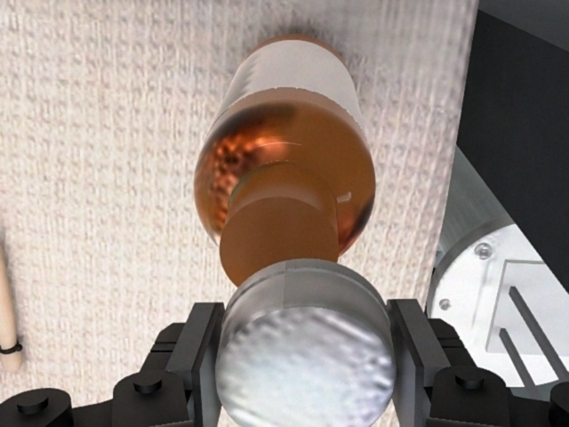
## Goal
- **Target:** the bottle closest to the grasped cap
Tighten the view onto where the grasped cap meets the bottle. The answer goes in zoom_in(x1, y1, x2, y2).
zoom_in(160, 100, 470, 410)
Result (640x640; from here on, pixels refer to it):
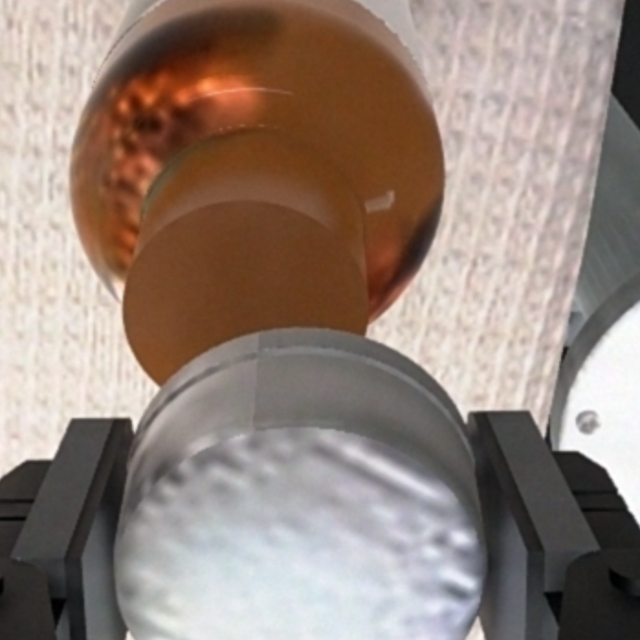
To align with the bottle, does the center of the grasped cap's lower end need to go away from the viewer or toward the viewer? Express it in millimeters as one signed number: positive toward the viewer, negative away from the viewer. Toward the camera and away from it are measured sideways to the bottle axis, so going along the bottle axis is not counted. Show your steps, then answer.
Leading end at (301, 478), bottle at (245, 314)
Gap along the axis ≈ 30.7 mm
Pushed straight on, it lands at (295, 348)
Its miss has a component of 34.8 px away from the viewer
Scale that way ≈ 6.33 px/mm
Offset = 34.8 / 6.33 = 5.5 mm
=> 5.5
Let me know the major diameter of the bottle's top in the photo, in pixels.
249
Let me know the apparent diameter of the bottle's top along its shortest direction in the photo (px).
218
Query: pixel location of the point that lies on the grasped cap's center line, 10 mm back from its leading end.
(302, 530)
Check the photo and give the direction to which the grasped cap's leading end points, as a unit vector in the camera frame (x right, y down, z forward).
[0.01, -0.41, 0.91]
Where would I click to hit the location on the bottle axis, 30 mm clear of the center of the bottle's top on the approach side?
(242, 436)
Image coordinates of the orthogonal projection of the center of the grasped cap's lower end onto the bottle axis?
(242, 439)
